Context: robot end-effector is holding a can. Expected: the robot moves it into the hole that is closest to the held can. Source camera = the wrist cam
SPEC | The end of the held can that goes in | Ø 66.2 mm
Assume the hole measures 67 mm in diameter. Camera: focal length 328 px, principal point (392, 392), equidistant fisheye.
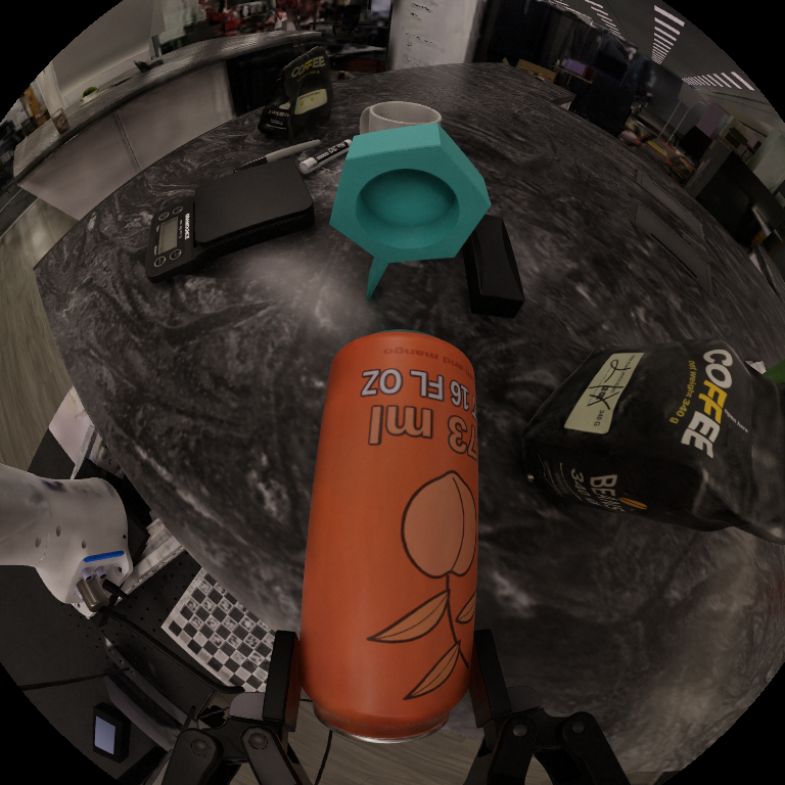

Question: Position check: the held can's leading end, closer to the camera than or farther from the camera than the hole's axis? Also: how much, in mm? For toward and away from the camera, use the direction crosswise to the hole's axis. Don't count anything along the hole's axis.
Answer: farther, 6.1 mm
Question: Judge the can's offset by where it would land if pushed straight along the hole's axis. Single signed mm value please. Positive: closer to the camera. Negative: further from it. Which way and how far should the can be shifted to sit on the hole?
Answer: 6.1
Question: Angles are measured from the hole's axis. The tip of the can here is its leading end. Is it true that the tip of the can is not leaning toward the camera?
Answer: Yes
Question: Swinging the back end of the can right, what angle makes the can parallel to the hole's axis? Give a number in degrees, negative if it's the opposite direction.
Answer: 0
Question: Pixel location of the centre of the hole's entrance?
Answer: (407, 212)
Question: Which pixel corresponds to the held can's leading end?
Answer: (402, 360)
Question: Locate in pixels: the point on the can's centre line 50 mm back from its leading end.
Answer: (397, 464)
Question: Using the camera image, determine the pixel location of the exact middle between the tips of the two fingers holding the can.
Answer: (384, 634)
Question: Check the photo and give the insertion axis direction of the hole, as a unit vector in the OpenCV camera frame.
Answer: [0.05, -0.93, 0.37]
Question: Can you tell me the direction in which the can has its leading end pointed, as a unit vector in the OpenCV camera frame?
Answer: [0.06, -0.90, 0.43]
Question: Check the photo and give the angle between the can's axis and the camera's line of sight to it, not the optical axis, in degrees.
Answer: 59 deg
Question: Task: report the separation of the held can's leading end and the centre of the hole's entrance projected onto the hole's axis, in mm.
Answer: 105.3 mm
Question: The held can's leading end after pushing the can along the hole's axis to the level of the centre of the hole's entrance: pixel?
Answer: (408, 219)
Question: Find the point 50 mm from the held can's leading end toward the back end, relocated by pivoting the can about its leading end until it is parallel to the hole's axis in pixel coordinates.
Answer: (398, 466)
